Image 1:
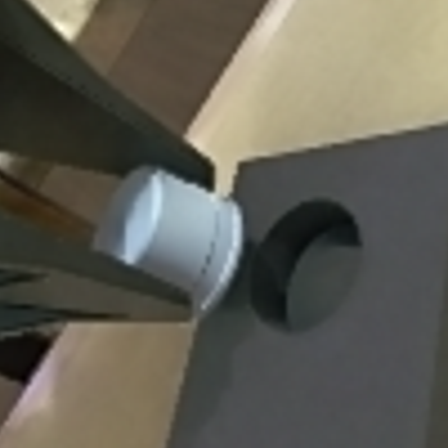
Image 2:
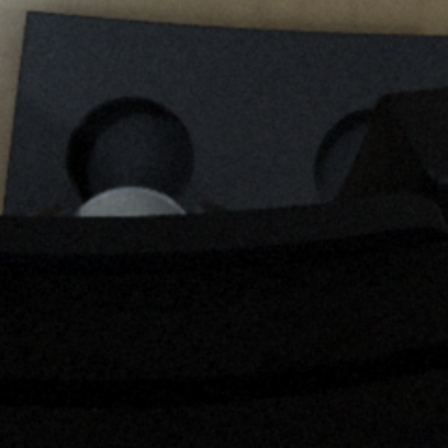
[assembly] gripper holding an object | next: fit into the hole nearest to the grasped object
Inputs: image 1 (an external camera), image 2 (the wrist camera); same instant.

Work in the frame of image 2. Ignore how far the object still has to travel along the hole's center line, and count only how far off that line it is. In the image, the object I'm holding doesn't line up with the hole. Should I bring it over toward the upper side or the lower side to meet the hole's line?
upper
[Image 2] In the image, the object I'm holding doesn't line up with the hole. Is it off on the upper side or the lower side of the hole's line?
lower
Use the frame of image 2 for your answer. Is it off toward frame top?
No
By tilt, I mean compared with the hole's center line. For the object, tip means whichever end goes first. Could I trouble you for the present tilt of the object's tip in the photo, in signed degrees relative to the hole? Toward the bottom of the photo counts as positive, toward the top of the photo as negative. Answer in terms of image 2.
-10.7°
